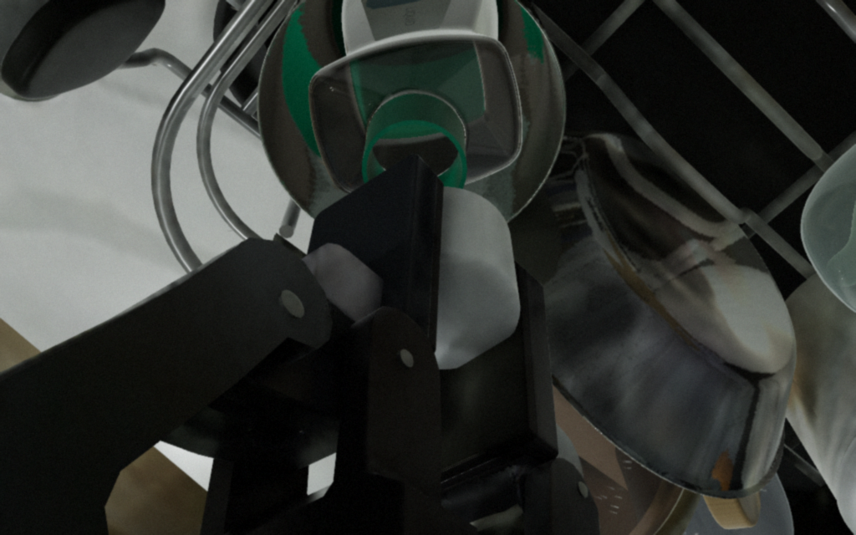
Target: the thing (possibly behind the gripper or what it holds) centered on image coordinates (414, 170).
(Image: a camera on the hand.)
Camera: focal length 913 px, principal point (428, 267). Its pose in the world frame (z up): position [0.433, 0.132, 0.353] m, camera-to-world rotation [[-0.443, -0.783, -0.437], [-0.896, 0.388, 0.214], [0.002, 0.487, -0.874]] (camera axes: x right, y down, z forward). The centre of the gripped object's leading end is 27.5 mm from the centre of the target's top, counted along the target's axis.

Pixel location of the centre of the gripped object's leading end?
(440, 245)
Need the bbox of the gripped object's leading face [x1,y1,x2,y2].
[370, 186, 510, 299]
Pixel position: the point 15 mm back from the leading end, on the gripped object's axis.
(443, 303)
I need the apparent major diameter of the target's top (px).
105 px
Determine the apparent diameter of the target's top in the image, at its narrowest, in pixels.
96 px
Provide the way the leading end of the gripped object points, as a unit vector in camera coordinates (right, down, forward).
[-0.02, -0.61, 0.79]
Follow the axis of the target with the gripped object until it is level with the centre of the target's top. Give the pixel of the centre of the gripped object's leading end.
(438, 178)
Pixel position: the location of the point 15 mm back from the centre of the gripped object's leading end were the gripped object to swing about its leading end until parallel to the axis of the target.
(442, 291)
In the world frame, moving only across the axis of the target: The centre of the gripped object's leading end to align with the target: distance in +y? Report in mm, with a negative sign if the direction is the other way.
3
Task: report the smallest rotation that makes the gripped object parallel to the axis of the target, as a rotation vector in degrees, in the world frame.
[3, 8, 0]
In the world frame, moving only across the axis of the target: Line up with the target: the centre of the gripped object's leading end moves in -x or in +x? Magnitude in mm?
+x, 4 mm
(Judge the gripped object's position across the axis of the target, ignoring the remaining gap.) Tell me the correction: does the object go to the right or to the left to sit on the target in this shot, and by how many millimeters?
To the left, 5 millimeters
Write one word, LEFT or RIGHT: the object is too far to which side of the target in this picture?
RIGHT
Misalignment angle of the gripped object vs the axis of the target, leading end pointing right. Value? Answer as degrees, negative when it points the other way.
-1
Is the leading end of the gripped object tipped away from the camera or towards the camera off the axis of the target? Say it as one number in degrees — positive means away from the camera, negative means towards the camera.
-8
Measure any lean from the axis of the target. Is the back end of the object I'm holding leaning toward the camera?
No.
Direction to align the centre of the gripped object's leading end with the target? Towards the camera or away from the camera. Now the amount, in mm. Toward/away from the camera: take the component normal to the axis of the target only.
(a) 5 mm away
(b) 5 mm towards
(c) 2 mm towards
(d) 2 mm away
c
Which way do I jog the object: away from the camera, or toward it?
toward
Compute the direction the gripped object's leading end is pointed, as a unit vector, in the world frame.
[0.14, -0.05, -0.99]
